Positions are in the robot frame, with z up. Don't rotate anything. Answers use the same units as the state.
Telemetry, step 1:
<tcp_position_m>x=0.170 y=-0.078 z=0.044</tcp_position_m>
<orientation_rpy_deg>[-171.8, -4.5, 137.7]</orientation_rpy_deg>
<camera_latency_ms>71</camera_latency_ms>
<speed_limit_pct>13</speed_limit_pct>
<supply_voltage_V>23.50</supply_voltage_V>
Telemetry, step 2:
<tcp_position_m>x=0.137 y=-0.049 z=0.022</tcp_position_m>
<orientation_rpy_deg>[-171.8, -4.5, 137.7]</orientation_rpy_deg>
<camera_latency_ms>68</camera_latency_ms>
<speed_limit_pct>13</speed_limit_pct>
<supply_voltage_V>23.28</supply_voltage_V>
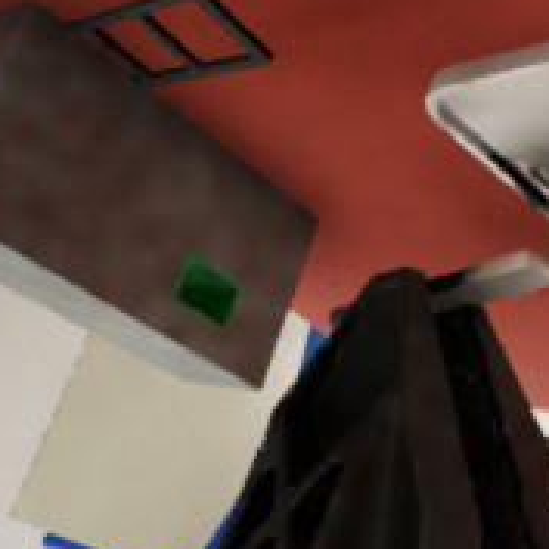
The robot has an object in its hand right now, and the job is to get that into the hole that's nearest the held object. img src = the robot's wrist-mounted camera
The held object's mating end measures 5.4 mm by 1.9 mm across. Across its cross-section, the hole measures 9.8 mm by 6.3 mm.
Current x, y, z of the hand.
x=0.137 y=-0.049 z=0.022
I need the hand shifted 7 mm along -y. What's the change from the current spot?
x=0.000 y=-0.007 z=0.000
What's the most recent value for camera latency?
68 ms
